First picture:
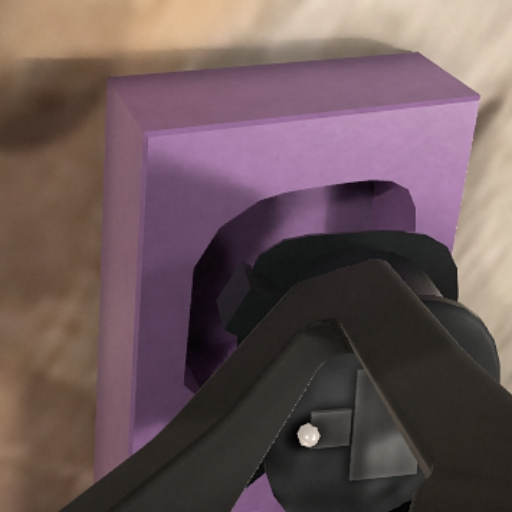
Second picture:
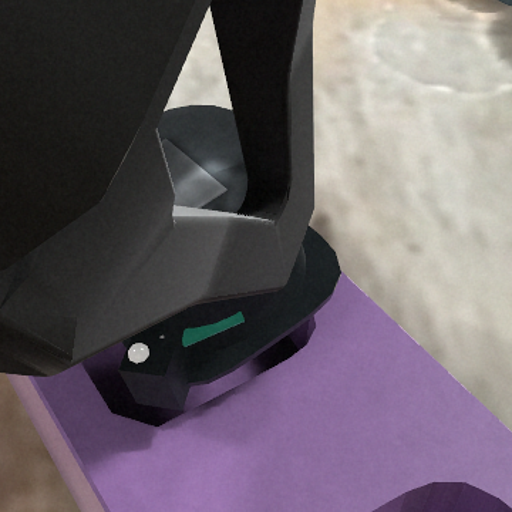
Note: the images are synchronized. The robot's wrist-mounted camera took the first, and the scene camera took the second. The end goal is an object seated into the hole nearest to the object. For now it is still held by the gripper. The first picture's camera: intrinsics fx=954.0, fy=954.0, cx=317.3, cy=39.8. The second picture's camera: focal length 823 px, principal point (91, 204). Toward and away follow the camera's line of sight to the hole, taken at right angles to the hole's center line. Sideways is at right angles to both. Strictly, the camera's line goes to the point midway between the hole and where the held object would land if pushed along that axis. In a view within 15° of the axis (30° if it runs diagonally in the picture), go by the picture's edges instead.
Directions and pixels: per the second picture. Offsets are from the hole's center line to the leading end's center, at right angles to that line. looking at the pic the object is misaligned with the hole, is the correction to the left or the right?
to the left
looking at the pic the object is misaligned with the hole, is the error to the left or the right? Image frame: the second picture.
to the right
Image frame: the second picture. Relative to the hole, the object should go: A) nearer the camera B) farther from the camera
B
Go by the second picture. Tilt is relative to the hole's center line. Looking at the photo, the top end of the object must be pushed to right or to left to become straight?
right
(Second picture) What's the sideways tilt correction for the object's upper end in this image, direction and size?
Right, 16°
